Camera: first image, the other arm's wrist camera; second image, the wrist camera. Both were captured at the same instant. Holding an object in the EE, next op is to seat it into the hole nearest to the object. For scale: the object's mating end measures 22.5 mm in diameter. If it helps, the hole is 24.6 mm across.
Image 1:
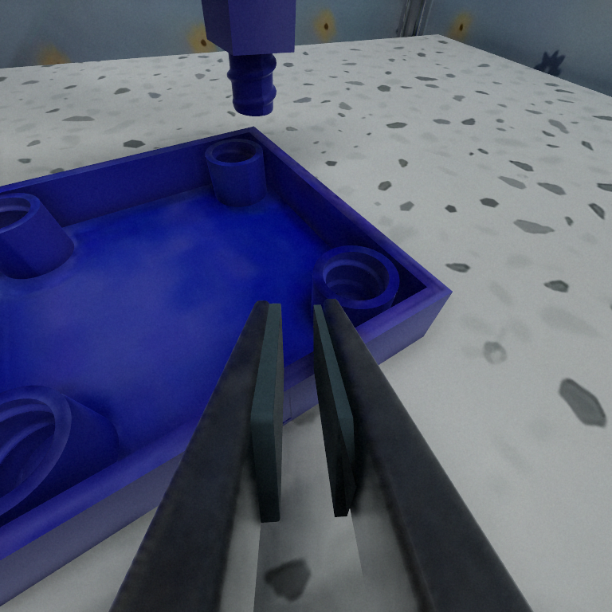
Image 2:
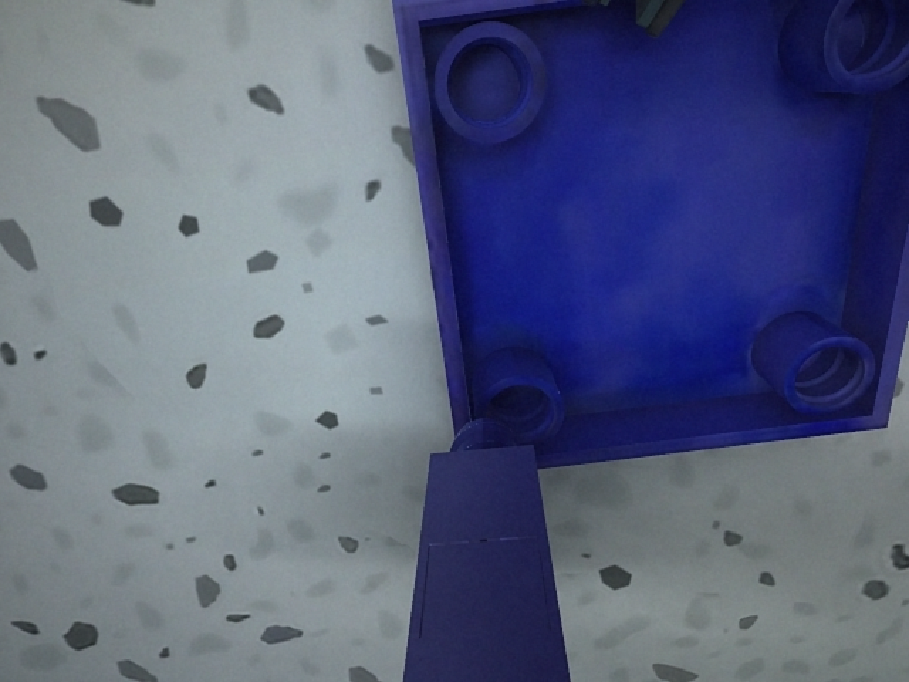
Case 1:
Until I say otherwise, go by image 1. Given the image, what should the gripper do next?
Tilt the object's rear end 4° to the left, pivoting on its leading end. Shift the object 13.9 mm to the left and 2.5 mm toward the viewer. Then push it straight in.
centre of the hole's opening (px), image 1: [234, 151]
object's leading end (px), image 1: [253, 109]
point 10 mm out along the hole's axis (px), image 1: [230, 132]
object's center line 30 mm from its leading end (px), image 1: [249, 32]
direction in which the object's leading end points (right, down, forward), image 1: [-0.07, 0.62, 0.78]
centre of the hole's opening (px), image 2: [520, 414]
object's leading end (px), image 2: [485, 443]
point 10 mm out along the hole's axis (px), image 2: [523, 429]
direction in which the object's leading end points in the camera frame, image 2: [0.03, -0.40, 0.92]
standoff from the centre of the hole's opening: 19.7 mm
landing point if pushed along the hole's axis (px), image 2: [481, 413]
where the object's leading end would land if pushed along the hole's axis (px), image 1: [258, 147]
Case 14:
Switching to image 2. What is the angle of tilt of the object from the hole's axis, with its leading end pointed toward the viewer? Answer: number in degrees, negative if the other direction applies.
-1
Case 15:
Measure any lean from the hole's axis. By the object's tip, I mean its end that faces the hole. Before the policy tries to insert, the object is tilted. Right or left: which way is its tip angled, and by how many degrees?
Right, 3 degrees
